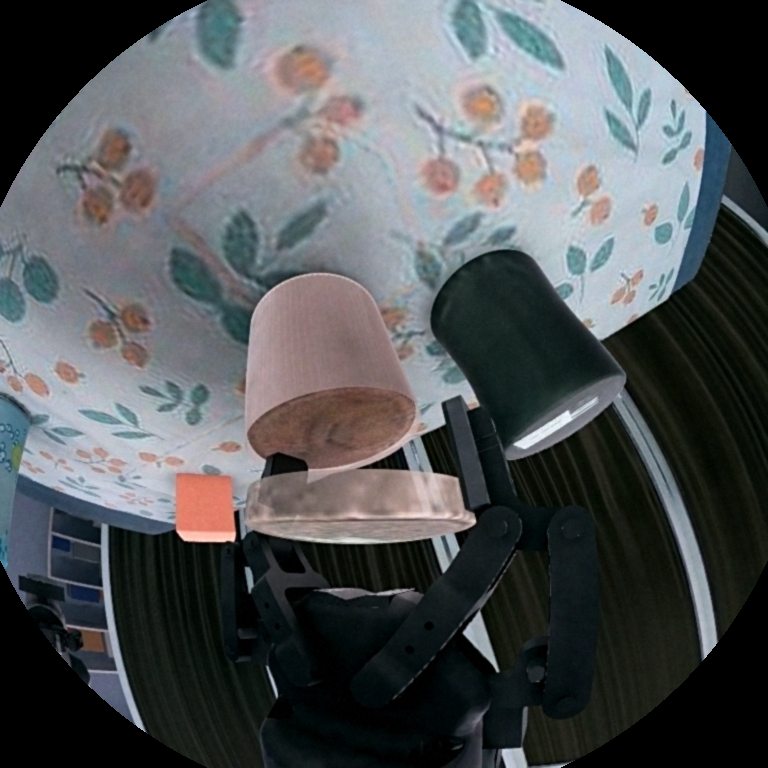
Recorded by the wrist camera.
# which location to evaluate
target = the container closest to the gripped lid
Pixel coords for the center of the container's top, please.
[334, 436]
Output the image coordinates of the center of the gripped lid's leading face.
[360, 504]
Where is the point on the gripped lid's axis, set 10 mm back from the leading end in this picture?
[360, 530]
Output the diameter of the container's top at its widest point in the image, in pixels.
168
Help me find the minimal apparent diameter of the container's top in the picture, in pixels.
80
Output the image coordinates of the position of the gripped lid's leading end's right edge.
[467, 497]
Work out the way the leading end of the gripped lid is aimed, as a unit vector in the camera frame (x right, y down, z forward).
[-0.04, -0.81, 0.58]
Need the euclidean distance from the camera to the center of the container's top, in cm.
12.8 cm
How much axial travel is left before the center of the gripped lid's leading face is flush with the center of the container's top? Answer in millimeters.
33.4 mm
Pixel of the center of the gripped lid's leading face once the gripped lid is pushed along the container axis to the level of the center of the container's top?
[342, 426]
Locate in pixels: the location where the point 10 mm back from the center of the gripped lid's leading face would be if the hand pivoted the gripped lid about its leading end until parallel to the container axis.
[366, 529]
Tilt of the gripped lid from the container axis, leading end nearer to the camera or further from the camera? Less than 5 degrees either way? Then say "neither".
neither
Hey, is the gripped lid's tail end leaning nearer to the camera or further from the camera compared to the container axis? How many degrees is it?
1 degree further
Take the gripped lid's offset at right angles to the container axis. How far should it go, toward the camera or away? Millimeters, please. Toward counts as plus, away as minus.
-7.6 mm
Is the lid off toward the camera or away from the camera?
toward the camera
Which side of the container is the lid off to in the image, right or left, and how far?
Right, 4.2 mm
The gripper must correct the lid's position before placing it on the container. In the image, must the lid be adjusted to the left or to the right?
To the left
